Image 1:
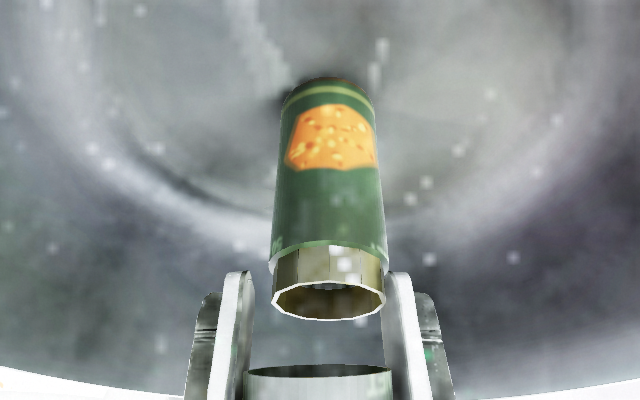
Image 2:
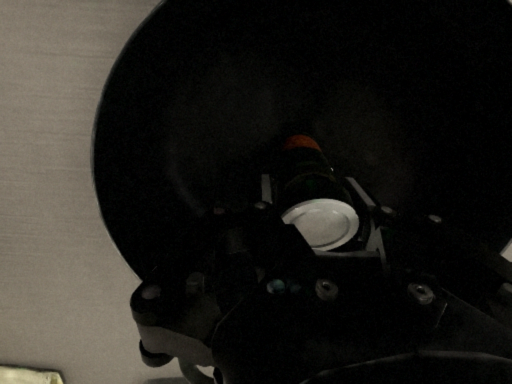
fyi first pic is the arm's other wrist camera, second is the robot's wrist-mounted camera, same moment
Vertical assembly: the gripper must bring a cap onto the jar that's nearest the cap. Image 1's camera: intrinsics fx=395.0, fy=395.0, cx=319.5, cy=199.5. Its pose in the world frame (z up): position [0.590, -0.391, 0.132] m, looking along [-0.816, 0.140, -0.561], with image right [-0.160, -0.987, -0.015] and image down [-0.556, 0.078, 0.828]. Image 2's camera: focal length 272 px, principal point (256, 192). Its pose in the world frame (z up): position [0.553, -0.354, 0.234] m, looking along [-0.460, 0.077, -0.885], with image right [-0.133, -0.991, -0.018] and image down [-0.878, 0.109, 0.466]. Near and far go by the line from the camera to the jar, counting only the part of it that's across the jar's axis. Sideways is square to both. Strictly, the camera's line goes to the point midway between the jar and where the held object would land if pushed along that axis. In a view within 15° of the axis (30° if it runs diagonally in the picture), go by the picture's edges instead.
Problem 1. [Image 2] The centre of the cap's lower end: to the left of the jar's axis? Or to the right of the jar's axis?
Left

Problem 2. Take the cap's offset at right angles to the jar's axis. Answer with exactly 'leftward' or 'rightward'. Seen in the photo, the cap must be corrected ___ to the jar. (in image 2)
rightward

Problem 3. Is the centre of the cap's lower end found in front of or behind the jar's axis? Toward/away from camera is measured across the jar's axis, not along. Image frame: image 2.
In front

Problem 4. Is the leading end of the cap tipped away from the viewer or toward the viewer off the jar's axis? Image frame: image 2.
Toward

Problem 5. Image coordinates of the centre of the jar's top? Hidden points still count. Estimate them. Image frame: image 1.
(328, 303)

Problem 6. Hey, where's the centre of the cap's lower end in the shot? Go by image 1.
(317, 369)

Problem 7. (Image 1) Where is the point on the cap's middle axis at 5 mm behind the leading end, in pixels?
(317, 390)

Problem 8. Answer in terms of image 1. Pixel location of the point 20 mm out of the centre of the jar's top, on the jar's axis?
(328, 371)

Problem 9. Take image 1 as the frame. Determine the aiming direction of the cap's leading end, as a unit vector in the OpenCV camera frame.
[-0.02, -0.95, 0.32]

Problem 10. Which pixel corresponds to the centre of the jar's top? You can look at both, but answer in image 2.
(310, 199)

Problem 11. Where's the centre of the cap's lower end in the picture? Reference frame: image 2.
(312, 207)

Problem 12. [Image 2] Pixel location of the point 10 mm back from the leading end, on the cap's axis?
(315, 222)

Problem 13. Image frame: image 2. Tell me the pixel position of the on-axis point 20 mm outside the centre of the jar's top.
(316, 217)

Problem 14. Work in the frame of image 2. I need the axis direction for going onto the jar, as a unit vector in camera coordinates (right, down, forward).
[0.02, -0.47, 0.88]

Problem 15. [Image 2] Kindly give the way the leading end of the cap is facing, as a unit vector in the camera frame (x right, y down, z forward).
[-0.01, -0.69, 0.73]

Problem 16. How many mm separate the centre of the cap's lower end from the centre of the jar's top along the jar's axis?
20.7 mm

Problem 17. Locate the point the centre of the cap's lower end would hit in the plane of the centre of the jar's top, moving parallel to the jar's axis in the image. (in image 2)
(306, 189)

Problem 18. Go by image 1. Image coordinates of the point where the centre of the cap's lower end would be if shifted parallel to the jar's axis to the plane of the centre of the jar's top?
(318, 296)
